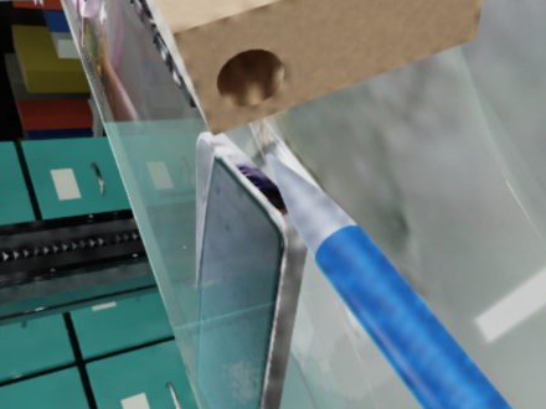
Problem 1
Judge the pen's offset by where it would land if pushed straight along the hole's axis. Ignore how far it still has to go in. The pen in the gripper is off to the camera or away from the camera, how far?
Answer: To the camera, 5.0 mm.
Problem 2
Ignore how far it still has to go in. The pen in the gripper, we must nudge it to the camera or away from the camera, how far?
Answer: Away from the camera, 5.0 mm.
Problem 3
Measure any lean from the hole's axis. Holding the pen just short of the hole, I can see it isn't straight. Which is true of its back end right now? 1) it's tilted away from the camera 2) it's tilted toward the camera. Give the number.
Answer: 2
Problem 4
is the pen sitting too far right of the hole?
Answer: no
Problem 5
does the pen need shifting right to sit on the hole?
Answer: yes
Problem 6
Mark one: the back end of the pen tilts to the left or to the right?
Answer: right
